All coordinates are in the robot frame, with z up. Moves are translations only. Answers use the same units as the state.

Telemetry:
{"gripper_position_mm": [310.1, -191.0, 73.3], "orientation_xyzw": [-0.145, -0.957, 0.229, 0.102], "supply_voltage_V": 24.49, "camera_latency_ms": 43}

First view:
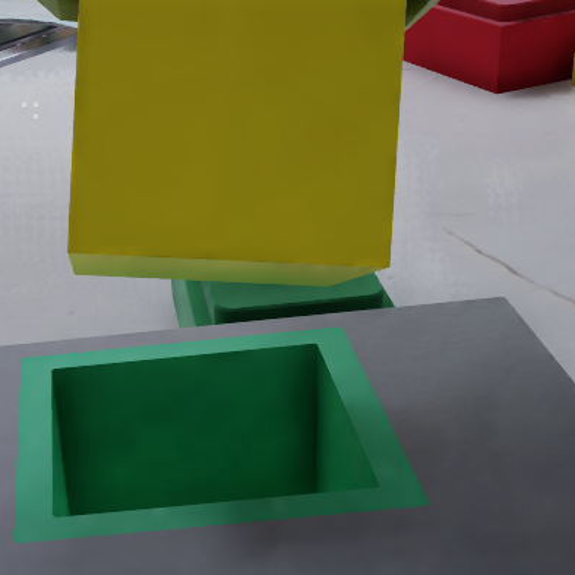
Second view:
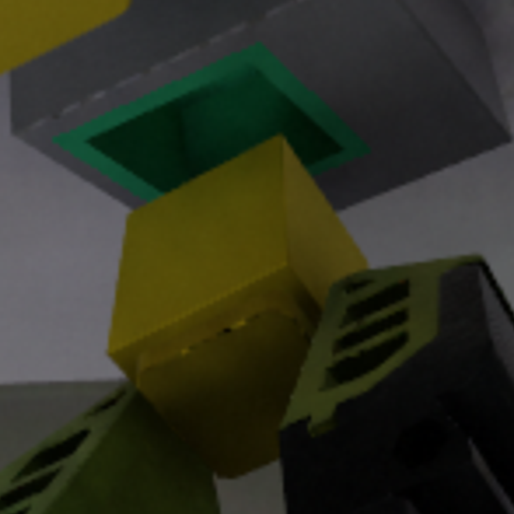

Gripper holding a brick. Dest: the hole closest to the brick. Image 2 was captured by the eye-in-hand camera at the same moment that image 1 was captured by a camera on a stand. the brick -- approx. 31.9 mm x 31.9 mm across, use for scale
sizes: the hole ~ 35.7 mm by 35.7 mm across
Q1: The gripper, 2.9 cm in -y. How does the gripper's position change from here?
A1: [0.0, -29.0, 0.0]
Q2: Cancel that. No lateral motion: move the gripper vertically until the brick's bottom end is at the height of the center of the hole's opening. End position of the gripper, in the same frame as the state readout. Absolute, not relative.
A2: [310.1, -191.0, 53.0]
